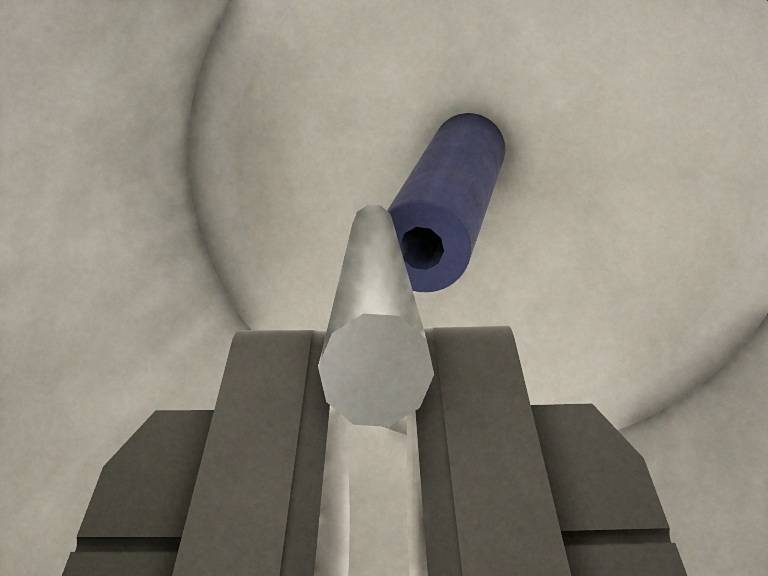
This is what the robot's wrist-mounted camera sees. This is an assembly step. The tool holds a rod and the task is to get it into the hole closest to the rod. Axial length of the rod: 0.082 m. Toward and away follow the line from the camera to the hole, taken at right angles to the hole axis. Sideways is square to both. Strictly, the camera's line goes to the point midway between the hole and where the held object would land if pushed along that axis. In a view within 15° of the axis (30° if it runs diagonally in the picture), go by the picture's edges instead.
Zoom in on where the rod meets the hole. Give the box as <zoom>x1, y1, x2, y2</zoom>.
<zoom>250, 110, 510, 370</zoom>
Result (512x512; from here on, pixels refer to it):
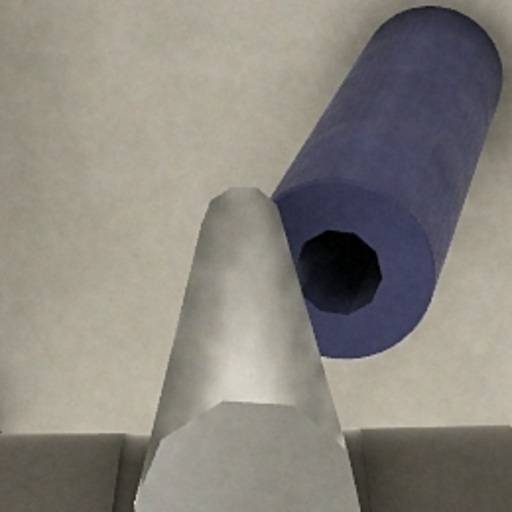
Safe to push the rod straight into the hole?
Not yet. Tilt the rod's back end 4.3 deg left and 20.3 deg to the far side, pivoting on its leading end. Shift the rod 8 mm right and 1 mm to the far side. Then guide it straight in.
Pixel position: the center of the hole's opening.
(337, 272)
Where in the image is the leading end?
(241, 227)
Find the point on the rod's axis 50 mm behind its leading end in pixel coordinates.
(245, 329)
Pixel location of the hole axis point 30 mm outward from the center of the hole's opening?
(245, 467)
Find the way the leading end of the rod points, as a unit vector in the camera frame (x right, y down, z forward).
[-0.02, -0.16, 0.99]
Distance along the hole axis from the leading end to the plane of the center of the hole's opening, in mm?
3 mm
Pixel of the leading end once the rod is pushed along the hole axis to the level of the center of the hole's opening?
(251, 212)
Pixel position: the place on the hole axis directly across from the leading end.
(330, 288)
